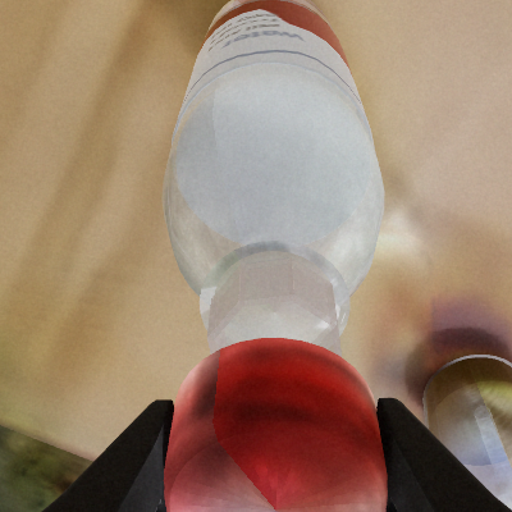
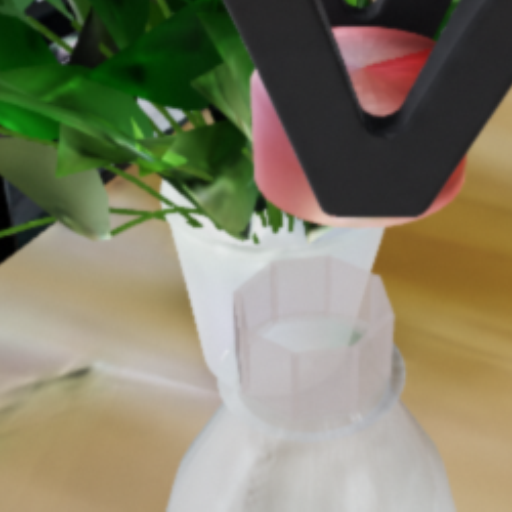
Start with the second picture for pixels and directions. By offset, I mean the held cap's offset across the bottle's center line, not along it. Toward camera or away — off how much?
1 mm away from the camera.
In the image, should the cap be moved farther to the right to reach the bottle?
No
